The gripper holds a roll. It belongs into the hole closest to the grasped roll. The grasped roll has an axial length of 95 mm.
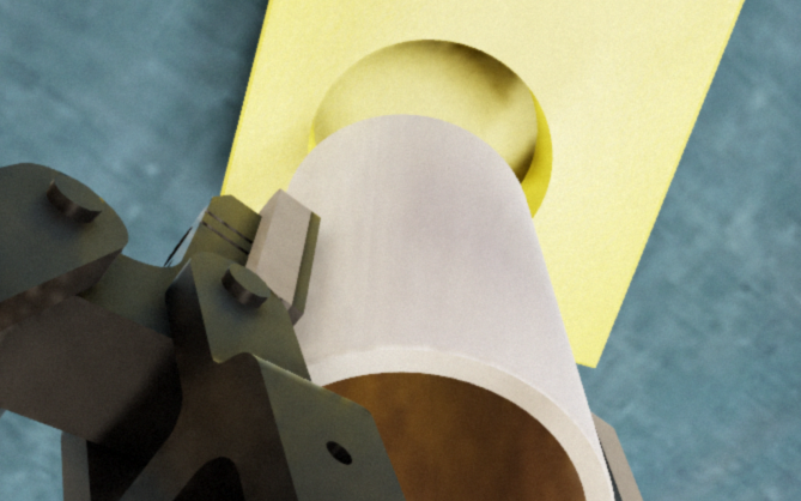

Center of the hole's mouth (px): x=430, y=158
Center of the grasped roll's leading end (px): x=406, y=231
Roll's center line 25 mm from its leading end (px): x=406, y=282
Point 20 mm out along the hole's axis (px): x=435, y=185
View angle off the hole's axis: 15°
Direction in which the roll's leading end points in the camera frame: [0.00, -0.41, 0.91]
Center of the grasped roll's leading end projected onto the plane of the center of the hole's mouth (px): x=402, y=186
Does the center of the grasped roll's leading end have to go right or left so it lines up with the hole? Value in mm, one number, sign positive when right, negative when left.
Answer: 6.8
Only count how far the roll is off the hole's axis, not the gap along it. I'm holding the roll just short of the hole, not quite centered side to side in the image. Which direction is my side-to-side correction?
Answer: Rightward.
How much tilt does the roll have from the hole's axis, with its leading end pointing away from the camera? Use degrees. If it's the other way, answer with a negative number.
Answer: -2
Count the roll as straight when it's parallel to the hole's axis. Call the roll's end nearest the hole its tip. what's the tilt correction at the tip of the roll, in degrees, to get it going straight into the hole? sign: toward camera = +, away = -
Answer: -2°
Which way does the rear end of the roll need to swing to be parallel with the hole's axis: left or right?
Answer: Right
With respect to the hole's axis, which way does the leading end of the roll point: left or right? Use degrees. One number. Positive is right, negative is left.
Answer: 2
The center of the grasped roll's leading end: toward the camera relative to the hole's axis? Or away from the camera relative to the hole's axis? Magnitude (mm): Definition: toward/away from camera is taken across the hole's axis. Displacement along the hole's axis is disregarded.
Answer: 5.3 mm away
